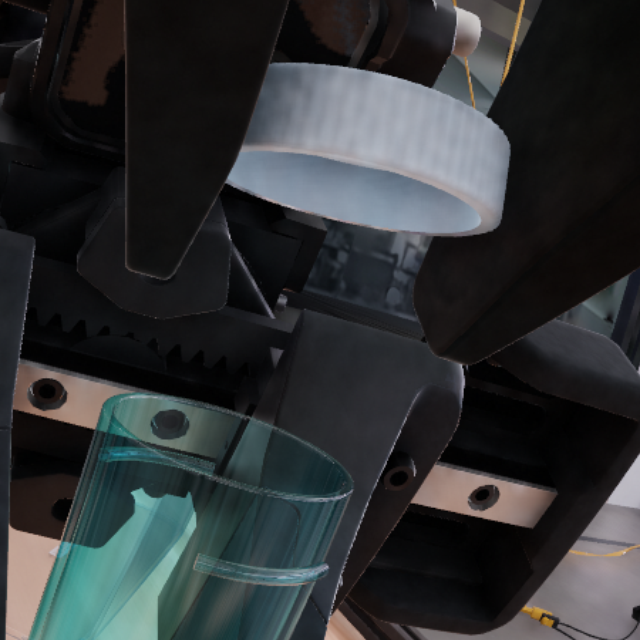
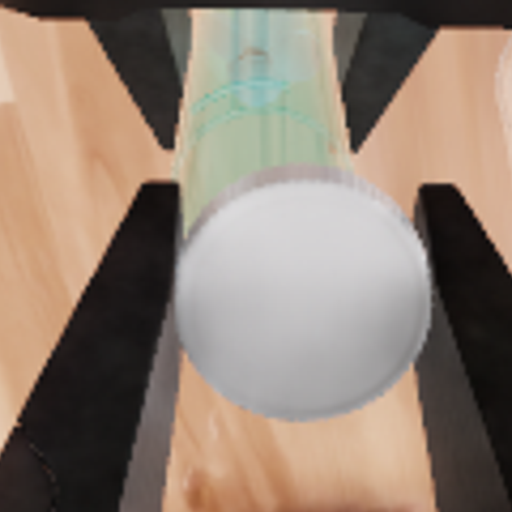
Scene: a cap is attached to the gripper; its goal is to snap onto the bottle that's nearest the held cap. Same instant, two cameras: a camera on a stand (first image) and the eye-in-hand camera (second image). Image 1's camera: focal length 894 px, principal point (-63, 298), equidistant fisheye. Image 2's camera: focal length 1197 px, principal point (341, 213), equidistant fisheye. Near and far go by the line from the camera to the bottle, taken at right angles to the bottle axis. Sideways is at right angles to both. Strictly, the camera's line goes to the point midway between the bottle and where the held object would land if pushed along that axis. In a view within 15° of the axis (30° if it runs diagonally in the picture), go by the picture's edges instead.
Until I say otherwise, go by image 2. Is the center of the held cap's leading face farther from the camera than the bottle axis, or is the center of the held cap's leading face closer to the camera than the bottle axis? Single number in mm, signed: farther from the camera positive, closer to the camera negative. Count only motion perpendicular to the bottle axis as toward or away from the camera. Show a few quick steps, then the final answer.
Image 2: leading end at (301, 284), bottle at (262, 194)
Image 1: leading end at (347, 195), bottle at (230, 439)
Let g be the gap along the axis, d the offset away from image 2's camera, and s the offset to the right in image 2
s ≈ 3.7 mm
In image 2 it looks 9.4 mm out along the axis: 0.44 g + 0.9 d - 0.03 s = 9.4
In image 1 it looks 22.1 mm out along the axis: 0.97 g - 0.23 d + 0.09 s = 22.1
Solving: g = 22.4 mm, d = -0.4 mm
Answer: -0.4
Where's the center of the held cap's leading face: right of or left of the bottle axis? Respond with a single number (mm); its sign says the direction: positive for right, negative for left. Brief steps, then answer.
Leading end at (301, 284), bottle at (262, 194)
Gap along the axis ≈ 22.4 mm
Pushed straight on, it lands at (293, 190)
Its miss has a component of 30.9 px right
Scale that way ≈ 8.27 px/mm
Offset = 30.9 / 8.27 = 3.7 mm
Answer: 3.7
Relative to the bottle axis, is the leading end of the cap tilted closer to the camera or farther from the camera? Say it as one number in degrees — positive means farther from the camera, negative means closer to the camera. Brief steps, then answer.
If it were straight, the cap would be seen about 30° from end-on
It's seen about 20° from end-on
Its tail end leans 30 - 20 = 10° closer to the camera, so its leading end points farther from the camera
Answer: 10
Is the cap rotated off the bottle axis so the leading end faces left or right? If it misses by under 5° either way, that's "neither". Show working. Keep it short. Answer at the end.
Leading end at (301, 284)
10 mm back along its center line: (304, 319)
If it were straight, that would be at (305, 335)
The difference has a component of 0.3 px left
At about 10.33 px/mm, that's 0.3 / 10.33 = 0.0 mm
Its tail end leans asin(0.0 / 10) = 0° that way
Answer: neither
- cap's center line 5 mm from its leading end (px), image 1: (358, 138)
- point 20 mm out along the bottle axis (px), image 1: (303, 210)
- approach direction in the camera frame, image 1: [-0.25, 0.95, 0.19]
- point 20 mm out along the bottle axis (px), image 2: (265, 277)
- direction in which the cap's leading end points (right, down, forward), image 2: [-0.06, -0.29, 0.96]
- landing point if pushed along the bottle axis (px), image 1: (267, 447)
